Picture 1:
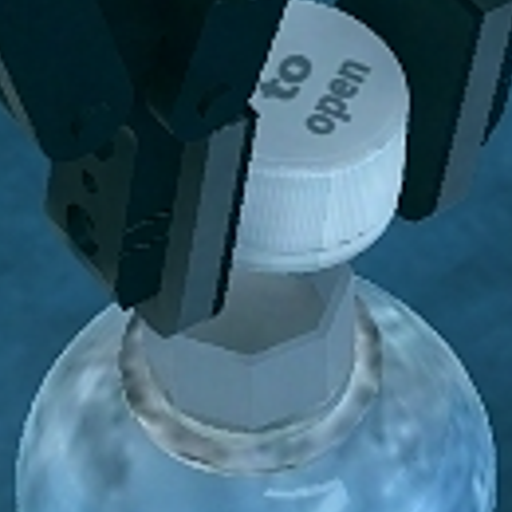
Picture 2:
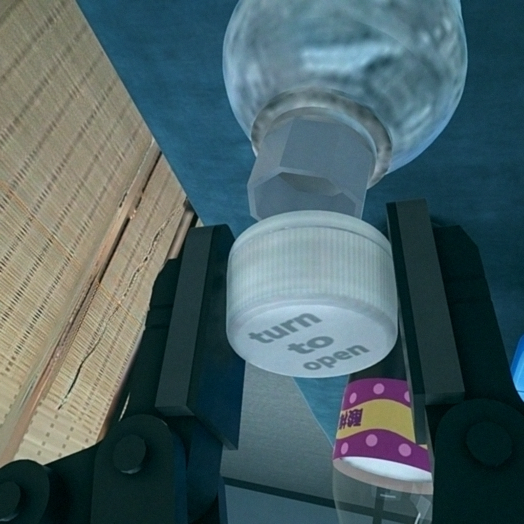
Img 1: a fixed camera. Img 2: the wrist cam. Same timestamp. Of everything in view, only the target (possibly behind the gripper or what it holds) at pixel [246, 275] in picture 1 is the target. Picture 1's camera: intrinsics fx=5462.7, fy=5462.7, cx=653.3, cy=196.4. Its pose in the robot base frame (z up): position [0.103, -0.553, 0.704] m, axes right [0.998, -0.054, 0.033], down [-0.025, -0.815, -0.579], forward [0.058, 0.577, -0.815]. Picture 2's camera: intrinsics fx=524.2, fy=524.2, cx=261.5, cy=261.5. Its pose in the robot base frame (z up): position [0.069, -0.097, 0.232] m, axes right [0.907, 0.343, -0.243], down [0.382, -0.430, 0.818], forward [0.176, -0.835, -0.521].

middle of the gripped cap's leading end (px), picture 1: [268, 177]
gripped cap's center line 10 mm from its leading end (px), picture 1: [278, 119]
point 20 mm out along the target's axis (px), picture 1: [241, 177]
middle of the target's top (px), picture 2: [304, 209]
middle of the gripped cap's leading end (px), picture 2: [310, 264]
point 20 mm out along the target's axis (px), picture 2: [282, 290]
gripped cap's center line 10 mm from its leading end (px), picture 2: [310, 309]
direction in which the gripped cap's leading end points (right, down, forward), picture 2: [0.06, -0.80, 0.60]
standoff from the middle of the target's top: 14.7 mm
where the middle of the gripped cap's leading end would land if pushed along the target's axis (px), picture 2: [324, 205]
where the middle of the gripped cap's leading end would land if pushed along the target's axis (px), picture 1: [271, 249]
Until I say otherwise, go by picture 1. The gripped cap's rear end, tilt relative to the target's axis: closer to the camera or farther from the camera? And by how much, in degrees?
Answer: 8° farther
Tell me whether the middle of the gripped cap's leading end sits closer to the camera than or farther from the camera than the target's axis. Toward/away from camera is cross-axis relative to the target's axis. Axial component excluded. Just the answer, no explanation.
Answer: farther
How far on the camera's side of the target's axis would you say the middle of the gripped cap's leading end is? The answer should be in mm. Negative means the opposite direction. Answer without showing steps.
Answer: -3.6
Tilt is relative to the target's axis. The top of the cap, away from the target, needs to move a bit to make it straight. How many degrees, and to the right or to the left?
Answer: 9° to the left
